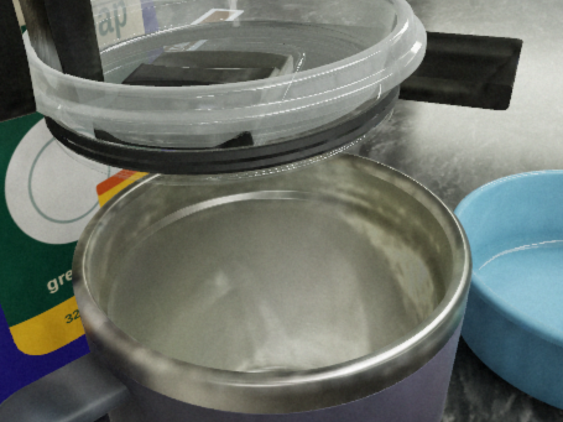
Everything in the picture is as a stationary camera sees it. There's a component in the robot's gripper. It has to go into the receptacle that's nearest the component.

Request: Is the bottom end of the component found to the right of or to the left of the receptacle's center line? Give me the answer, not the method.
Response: Left
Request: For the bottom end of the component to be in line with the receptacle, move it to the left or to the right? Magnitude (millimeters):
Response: Right, 9 mm
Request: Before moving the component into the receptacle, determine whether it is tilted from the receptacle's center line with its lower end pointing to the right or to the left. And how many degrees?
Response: Right, 1°
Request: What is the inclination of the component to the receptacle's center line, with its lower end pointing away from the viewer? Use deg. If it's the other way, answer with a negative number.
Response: -1
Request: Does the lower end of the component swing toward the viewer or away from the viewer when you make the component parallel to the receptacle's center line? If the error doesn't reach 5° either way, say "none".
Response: none
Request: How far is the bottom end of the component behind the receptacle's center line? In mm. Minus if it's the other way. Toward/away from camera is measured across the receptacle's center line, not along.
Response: 20
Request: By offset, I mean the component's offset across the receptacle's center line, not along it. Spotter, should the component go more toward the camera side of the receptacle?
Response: Yes
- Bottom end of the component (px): (222, 100)
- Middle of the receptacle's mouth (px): (268, 234)
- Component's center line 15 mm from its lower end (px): (216, 36)
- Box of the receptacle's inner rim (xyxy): [85, 148, 456, 370]
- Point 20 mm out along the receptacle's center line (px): (265, 157)
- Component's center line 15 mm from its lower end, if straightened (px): (217, 36)
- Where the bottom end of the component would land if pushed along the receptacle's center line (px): (229, 191)
